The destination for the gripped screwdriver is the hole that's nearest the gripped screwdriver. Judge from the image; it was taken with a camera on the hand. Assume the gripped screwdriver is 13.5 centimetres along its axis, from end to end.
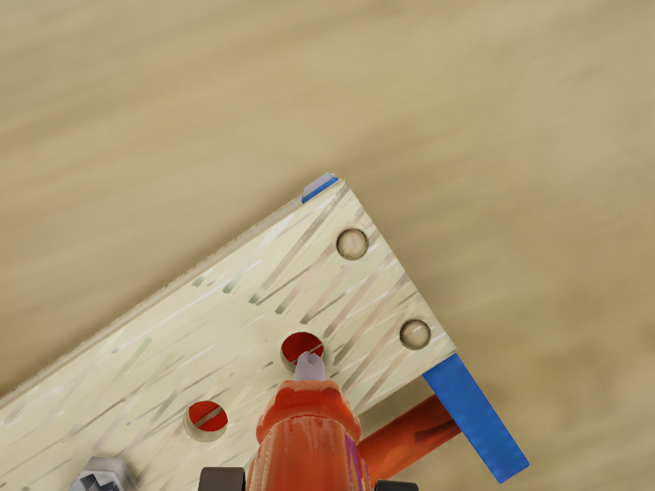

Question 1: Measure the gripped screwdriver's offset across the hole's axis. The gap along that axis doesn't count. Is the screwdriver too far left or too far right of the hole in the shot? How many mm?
Right, 2.3 mm
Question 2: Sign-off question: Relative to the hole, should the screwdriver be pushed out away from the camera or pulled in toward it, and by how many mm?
In toward the camera, 1.5 mm
